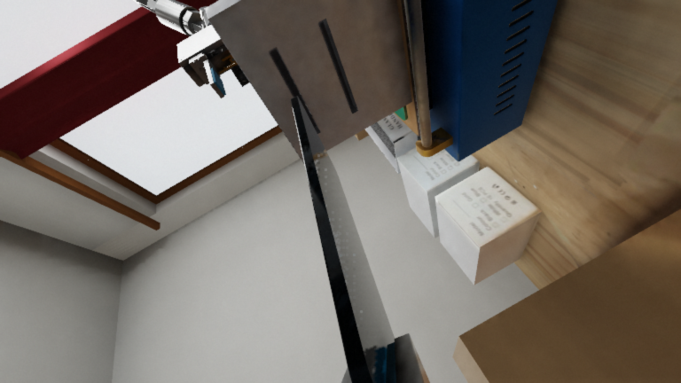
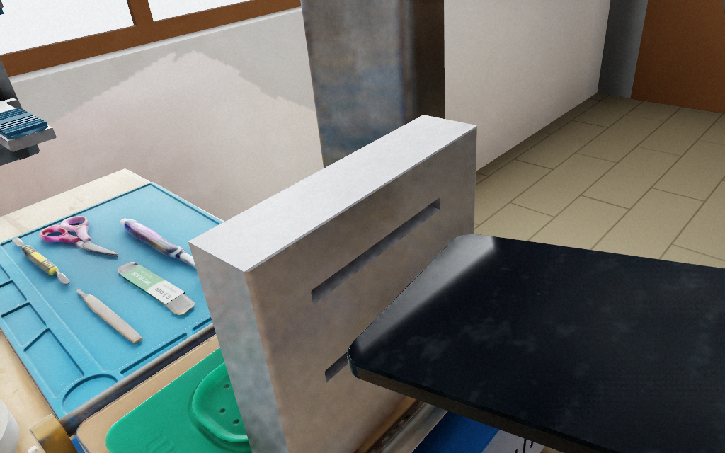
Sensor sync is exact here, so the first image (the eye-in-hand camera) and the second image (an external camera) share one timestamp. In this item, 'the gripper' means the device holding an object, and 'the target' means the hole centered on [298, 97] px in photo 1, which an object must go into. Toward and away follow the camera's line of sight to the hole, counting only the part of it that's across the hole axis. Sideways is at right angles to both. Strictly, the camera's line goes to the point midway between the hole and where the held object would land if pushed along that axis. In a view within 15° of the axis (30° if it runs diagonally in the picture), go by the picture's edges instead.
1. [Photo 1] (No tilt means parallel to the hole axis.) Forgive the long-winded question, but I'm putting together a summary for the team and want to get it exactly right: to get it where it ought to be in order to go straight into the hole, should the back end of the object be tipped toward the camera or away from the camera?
Away
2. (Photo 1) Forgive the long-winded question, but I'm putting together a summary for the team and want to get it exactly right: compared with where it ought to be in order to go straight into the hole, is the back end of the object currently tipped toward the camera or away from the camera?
Toward
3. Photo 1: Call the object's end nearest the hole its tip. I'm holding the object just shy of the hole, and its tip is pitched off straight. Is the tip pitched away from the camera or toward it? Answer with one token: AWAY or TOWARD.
AWAY
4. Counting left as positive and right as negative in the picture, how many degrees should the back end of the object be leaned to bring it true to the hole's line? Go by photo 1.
-7°
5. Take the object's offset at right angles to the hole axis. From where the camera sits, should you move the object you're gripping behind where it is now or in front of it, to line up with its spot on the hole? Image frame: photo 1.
In front
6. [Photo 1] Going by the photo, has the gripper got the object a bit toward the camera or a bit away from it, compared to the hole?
A bit away from the camera, 20 mm.
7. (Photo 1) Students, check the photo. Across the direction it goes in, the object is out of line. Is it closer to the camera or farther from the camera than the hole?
Farther
